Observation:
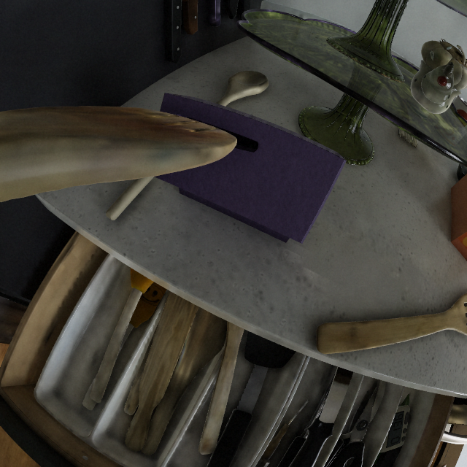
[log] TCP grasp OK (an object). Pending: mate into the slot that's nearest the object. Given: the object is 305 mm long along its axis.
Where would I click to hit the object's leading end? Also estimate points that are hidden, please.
(198, 124)
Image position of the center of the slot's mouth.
(213, 133)
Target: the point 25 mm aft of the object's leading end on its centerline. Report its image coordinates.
(171, 126)
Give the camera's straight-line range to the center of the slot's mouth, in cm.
12.0 cm
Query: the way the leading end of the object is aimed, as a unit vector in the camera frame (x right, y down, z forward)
[0.29, -0.43, 0.86]
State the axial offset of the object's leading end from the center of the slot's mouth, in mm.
8
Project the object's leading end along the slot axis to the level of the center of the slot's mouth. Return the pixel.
(205, 124)
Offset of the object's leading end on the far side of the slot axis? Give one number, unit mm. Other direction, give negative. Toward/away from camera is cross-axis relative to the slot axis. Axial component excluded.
4
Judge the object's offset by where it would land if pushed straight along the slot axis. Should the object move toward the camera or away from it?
toward
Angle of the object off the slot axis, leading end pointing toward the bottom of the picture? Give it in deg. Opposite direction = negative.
0
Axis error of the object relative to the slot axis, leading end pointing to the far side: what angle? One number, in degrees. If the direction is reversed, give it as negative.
1
